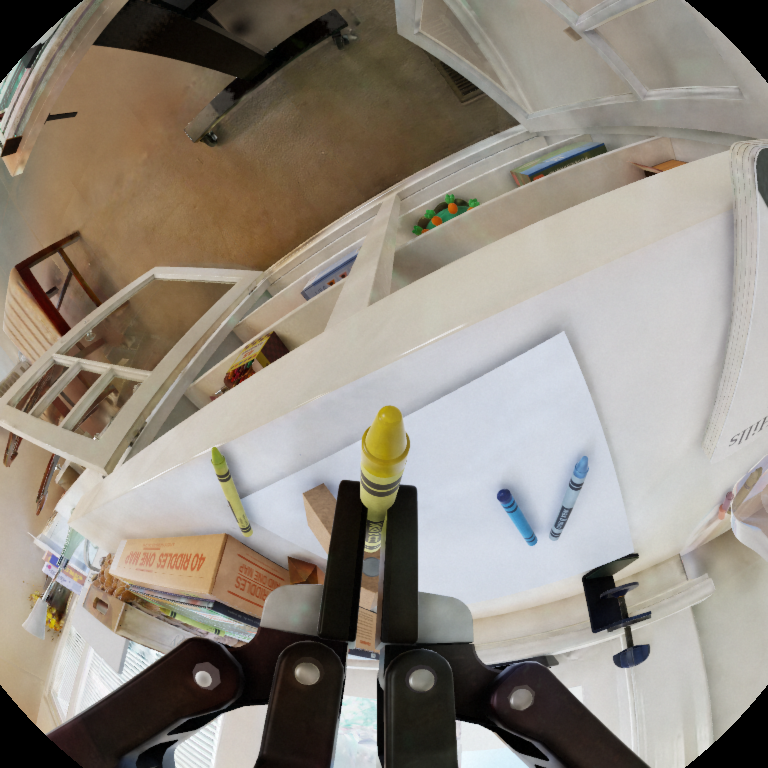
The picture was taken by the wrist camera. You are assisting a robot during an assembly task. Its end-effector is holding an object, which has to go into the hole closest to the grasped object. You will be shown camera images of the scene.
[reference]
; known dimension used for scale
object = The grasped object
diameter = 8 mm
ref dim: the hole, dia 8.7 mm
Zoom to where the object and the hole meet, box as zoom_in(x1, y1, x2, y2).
zoom_in(320, 470, 450, 600)
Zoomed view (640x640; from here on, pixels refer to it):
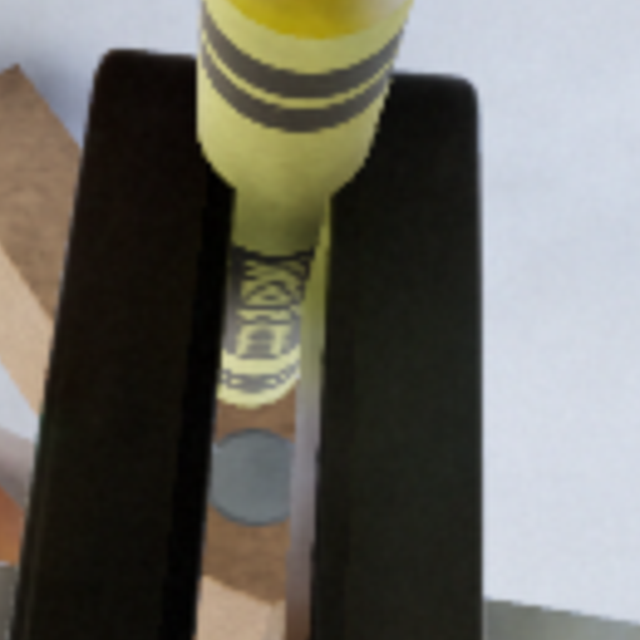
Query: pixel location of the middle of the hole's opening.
(255, 477)
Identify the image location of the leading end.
(248, 358)
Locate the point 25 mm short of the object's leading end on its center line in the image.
(260, 284)
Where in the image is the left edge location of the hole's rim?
(208, 468)
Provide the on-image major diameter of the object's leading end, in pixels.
105
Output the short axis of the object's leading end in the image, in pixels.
98
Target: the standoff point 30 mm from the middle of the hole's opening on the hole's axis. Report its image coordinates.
(282, 349)
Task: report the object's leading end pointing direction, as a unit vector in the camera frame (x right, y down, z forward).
[-0.07, 0.62, 0.78]
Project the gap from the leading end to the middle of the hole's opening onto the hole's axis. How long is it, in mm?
27.7 mm
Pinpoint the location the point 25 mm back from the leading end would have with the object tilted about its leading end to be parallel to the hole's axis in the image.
(274, 206)
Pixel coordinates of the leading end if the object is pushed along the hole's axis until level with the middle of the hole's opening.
(228, 474)
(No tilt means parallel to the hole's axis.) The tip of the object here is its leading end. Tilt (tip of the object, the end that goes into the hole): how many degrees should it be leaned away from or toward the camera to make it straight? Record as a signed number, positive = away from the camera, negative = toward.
-13°
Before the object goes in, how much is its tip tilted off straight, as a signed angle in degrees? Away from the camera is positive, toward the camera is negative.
+13°
